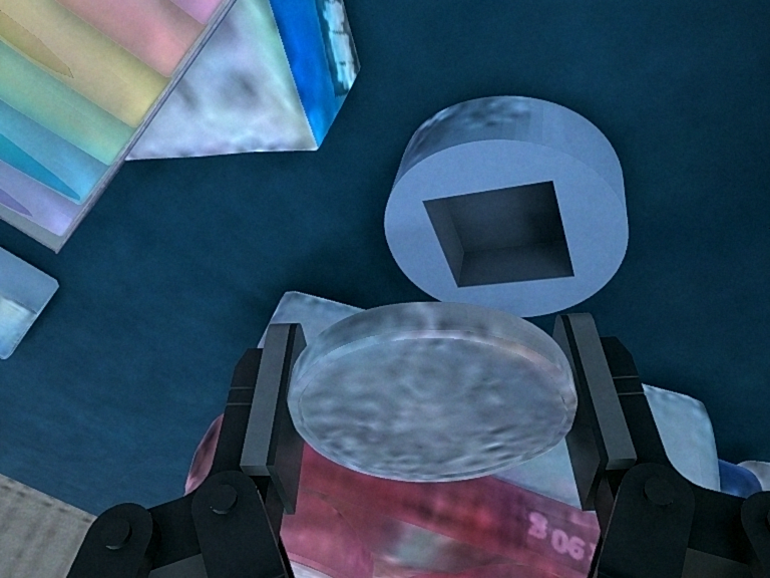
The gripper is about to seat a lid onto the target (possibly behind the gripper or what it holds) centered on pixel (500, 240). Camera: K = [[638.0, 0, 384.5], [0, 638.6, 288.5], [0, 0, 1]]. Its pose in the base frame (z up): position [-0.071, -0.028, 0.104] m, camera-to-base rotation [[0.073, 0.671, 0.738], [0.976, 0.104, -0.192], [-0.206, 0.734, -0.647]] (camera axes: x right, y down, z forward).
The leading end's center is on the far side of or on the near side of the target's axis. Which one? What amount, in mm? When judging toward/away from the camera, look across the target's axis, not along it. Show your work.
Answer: Leading end at [431, 390], target at [500, 240]
Gap along the axis ≈ 40.7 mm
Pushed straight on, it lands at [456, 259]
Its miss has a component of 25.7 px to the far side
Scale that way ≈ 2.82 px/mm
Offset = 25.7 / 2.82 = 9.1 mm
Final answer: Far side, 9.1 mm

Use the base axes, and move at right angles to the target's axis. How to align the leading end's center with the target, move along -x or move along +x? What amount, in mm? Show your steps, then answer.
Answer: Move right ≈ 10.2 mm, along [0.08, 1.00, 0.00]
Move to the far side ≈ -9.1 mm, along [1.00, -0.08, 0.00]
x: 10.2 × 0.08 + -9.1 × 1.0 = -8.3 mm
Final answer: -x, 8.3 mm

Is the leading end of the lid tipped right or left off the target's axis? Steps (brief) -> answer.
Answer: Leading end at [431, 390]
10 mm back along its center line: [433, 431]
If it were straight, that would be at [424, 431]
The difference has a component of 9.0 px right
At about 4.81 px/mm, that's 9.0 / 4.81 = 1.9 mm
Its tail end leans asin(1.9 / 10) = 11° that way, so its leading end points left
Final answer: Left

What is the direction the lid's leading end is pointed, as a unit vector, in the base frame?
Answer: [0.00, -0.19, -0.98]

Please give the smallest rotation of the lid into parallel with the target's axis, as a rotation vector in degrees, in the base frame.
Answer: [11, 0, 0]

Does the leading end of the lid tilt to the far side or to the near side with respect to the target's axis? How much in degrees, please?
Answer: Far side, 1°

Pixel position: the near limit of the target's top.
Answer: [520, 139]

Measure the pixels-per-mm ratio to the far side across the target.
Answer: 3.0

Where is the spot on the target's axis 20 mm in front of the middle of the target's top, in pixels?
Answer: [492, 300]

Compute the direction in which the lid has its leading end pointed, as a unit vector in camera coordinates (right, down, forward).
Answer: [0.02, -0.74, 0.67]

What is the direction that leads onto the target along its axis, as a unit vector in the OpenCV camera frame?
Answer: [0.21, -0.73, 0.65]

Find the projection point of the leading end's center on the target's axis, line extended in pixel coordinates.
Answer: [483, 375]
